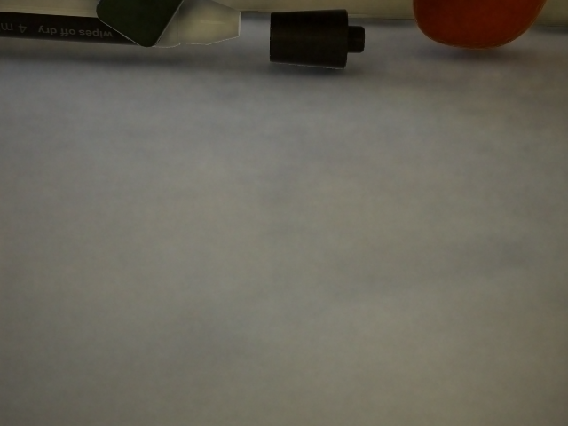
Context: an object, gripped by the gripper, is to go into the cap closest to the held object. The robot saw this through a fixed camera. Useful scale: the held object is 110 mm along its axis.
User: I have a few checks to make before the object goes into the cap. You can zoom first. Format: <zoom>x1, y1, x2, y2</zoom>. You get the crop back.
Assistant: <zoom>160, 0, 290, 130</zoom>
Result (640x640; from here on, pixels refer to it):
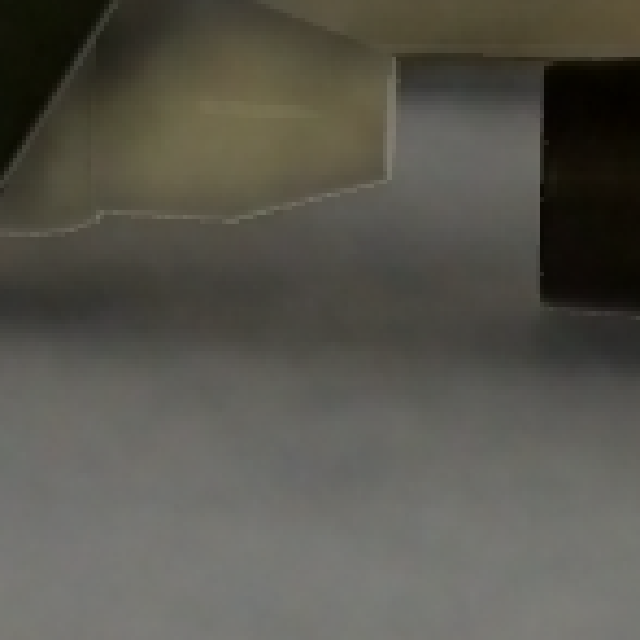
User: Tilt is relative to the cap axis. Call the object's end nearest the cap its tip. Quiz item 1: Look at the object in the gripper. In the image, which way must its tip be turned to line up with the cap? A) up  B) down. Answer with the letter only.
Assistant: A
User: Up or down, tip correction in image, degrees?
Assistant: Up 2°
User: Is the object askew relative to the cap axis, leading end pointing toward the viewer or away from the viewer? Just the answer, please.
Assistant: Toward
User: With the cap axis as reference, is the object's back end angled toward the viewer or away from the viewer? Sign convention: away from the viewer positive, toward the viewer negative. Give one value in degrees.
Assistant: +4
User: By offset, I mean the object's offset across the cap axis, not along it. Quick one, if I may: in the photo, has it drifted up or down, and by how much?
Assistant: Up, 4.0 mm
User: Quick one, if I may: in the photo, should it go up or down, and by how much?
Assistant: Down, 4.0 mm
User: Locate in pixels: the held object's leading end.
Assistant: (391, 118)
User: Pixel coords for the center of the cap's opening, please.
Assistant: (542, 185)
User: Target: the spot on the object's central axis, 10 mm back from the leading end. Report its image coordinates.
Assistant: (238, 108)
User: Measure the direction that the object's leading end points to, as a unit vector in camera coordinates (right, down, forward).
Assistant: [1.00, 0.07, -0.04]
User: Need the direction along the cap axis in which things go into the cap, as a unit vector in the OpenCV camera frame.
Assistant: [1.00, 0.02, 0.03]
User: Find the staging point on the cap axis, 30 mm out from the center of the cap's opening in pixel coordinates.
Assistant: (72, 174)
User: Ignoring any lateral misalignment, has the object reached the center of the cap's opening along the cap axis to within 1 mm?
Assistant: No
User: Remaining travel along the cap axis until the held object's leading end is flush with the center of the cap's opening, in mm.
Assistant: 9.7 mm
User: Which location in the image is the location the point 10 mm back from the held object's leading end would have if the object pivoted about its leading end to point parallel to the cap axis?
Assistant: (237, 114)
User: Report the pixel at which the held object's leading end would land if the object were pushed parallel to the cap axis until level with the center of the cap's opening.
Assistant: (542, 121)
